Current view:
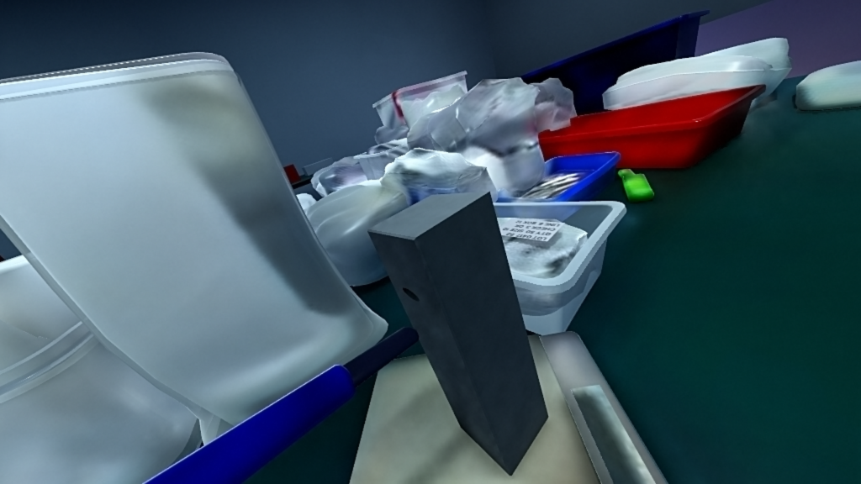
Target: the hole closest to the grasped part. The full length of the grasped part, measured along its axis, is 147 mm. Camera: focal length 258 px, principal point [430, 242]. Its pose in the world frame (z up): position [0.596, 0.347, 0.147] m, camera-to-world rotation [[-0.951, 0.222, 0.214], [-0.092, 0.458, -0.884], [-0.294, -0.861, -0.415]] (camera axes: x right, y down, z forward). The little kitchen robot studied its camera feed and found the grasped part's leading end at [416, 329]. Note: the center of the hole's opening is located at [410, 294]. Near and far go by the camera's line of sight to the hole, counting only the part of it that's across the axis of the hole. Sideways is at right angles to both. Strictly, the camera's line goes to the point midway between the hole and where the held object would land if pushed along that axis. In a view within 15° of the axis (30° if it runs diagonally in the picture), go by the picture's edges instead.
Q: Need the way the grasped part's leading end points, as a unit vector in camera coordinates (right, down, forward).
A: [0.76, -0.36, 0.54]
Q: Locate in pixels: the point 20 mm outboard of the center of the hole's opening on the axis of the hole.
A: [354, 337]
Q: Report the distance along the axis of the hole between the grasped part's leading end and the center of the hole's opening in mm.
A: 6.8 mm
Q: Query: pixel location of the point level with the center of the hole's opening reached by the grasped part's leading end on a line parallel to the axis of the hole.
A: [434, 314]
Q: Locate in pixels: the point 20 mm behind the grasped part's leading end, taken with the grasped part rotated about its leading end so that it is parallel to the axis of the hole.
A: [351, 385]
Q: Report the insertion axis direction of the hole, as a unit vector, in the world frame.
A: [-0.70, -0.72, 0.00]
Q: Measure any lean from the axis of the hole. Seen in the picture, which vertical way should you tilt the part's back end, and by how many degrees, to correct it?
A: Down, 6°
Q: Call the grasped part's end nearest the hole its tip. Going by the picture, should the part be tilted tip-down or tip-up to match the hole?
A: tip-up
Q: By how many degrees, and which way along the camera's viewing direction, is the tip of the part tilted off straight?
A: 5° away from the camera
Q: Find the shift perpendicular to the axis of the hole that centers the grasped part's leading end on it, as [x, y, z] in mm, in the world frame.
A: [7.4, -7.3, 3.0]
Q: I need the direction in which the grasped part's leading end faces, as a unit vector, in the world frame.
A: [-0.69, -0.71, -0.13]
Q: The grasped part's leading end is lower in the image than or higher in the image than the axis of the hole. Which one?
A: Lower
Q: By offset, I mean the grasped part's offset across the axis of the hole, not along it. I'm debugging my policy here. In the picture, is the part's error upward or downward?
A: Downward
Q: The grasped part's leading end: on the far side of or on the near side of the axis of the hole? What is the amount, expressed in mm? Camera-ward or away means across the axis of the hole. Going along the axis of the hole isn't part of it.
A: Near side, 6.2 mm
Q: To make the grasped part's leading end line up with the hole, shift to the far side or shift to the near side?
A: Far side
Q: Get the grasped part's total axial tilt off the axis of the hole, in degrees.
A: 8°
